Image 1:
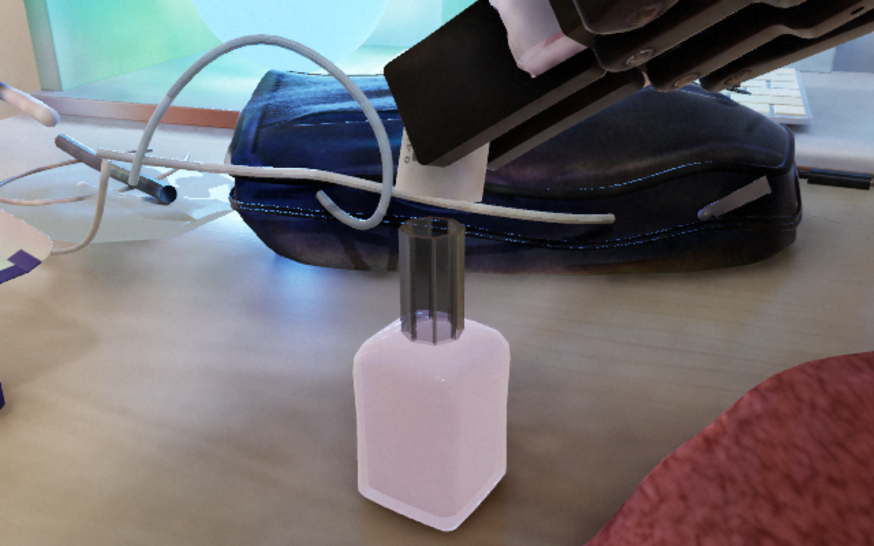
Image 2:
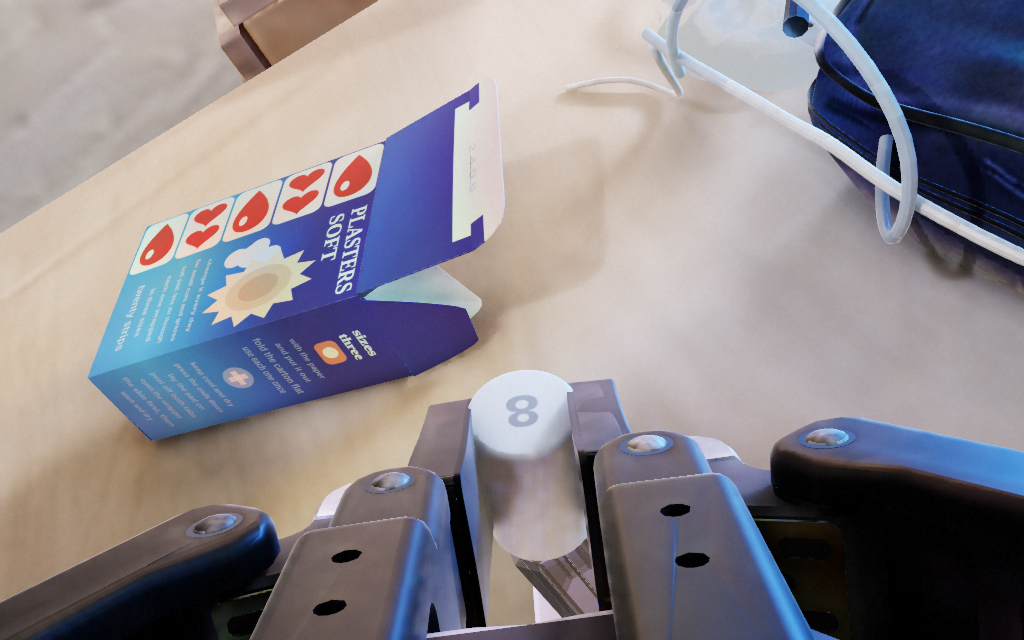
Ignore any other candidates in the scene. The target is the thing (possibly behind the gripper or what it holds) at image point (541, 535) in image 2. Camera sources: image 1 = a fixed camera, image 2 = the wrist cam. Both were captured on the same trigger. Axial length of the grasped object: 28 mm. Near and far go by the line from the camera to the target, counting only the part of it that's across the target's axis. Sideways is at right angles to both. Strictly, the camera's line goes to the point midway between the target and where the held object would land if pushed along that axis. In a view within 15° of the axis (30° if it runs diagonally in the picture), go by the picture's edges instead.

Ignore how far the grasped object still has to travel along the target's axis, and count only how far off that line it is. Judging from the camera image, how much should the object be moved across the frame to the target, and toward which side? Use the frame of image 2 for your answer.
2.3 mm toward the left
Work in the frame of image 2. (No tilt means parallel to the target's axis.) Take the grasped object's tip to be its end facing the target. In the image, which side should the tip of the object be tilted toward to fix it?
Right
